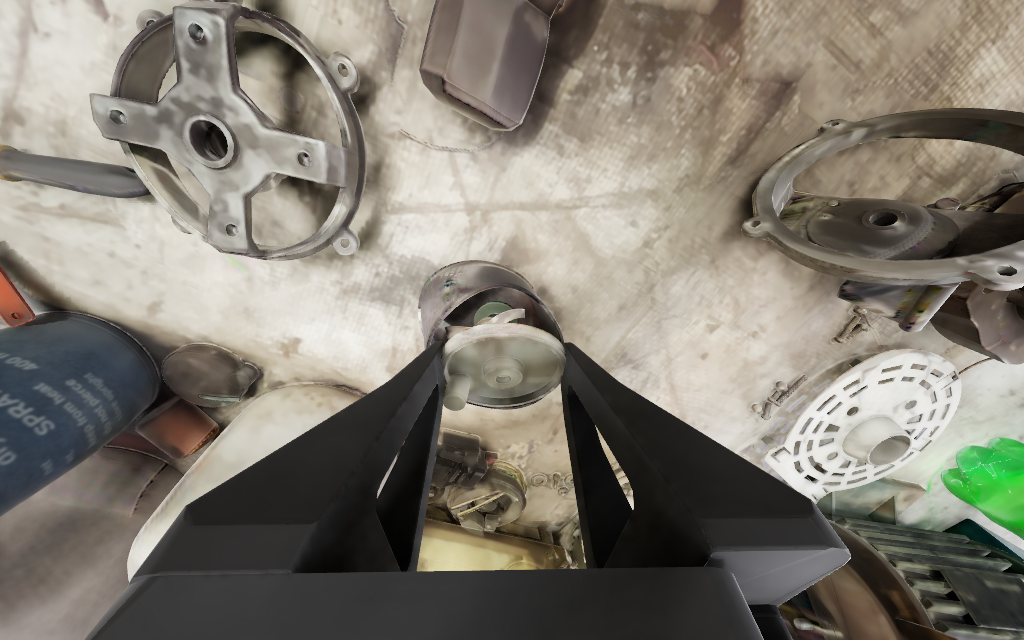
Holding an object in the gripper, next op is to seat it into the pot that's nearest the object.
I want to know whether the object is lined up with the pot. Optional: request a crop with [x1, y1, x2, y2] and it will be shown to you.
[380, 60, 810, 490]
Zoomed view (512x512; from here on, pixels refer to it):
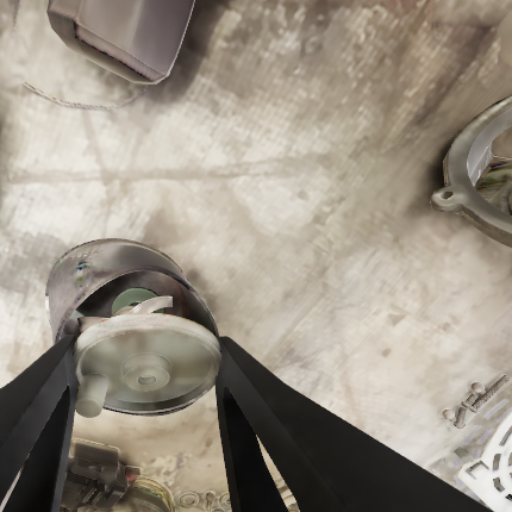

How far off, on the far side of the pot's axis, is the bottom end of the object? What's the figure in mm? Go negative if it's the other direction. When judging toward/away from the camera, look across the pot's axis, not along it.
-23.8

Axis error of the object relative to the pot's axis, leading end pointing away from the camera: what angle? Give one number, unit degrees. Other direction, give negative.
-18

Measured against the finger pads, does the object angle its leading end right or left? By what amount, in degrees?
Left, 1 deg

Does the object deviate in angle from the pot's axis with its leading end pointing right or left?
Right
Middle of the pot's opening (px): (142, 350)
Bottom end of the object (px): (147, 359)
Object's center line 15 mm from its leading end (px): (148, 403)
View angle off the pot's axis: 34 deg
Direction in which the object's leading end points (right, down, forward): [-0.04, -0.72, 0.69]

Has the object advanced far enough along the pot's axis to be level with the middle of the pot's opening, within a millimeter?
No
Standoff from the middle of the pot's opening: 40.1 mm
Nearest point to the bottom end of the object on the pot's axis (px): (146, 418)
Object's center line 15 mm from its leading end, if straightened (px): (149, 391)
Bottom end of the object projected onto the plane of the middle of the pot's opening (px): (142, 299)
